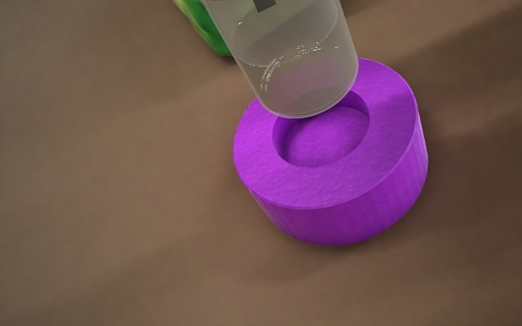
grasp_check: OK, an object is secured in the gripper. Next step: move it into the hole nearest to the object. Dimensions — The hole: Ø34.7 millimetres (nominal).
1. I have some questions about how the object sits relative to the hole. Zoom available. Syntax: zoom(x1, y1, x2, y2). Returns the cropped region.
zoom(200, 0, 430, 230)
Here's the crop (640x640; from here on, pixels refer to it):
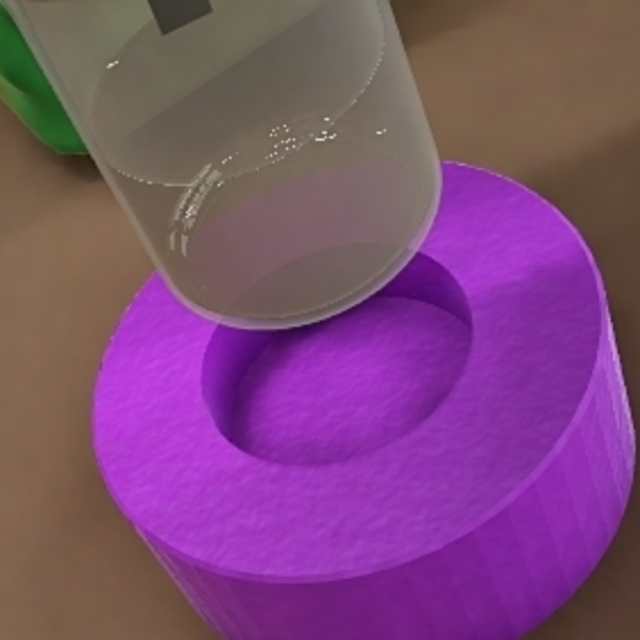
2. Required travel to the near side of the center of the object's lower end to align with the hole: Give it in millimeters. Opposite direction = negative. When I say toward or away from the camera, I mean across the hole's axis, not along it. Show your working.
Bottom at (303, 229), hole at (332, 349)
Gap along the axis ≈ 17.7 mm
Pushed straight in, it lands at (345, 325)
Its miss has a component of 15.8 px to the far side
Scale that way ≈ 5.92 px/mm
Offset = 15.8 / 5.92 = 2.7 mm
Answer: 2.7
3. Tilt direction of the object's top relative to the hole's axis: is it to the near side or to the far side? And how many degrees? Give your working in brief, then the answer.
If it were straight, the object would be seen about 47° from end-on
It's seen about 48° from end-on
Its top leans 48 - 47 = 1° to the far side, so its bottom points to the near side
Answer: Far side, 1°
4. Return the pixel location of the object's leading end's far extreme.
(266, 148)
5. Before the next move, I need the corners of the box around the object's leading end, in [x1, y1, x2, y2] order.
[174, 129, 440, 338]
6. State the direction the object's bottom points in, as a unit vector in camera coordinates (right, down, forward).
[0.37, 0.56, 0.74]
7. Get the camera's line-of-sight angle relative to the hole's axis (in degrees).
42°
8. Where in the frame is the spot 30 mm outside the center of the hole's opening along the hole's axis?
(253, 178)
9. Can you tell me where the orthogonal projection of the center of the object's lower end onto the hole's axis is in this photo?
(288, 253)
